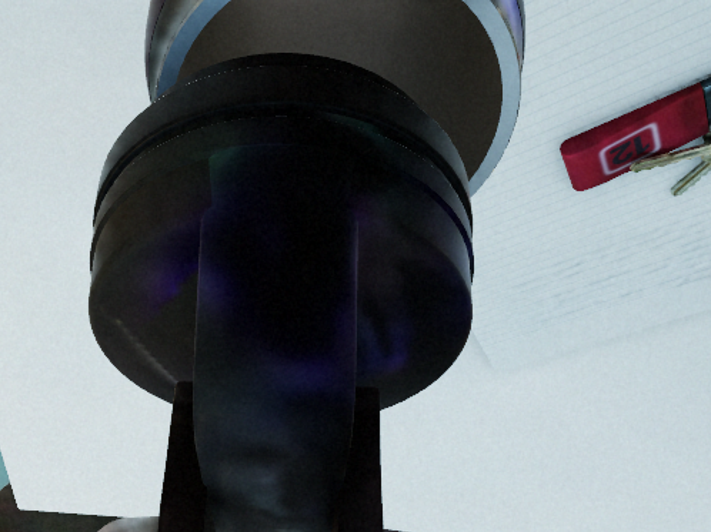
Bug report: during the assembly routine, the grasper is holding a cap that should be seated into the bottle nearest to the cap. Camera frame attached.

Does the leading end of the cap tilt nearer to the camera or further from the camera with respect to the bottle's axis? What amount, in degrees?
5° nearer
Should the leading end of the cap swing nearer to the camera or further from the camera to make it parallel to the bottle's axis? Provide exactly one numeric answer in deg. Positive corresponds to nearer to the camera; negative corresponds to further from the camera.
-5
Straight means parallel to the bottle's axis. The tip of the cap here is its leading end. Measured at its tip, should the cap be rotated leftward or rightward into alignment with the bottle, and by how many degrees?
Leftward, 2°
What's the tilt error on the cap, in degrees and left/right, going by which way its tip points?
2° right
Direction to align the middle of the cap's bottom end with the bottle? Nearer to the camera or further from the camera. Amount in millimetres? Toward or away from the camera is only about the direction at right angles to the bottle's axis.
7.6 mm nearer
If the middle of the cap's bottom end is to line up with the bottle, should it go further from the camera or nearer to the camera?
nearer
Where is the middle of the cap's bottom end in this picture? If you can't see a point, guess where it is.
x=282, y=194
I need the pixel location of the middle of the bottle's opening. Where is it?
x=333, y=128
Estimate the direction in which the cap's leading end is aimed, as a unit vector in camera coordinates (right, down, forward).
[0.05, -0.88, 0.48]
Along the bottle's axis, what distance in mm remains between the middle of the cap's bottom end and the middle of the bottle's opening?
11.4 mm
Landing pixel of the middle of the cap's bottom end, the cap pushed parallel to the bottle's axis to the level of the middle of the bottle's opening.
x=282, y=160
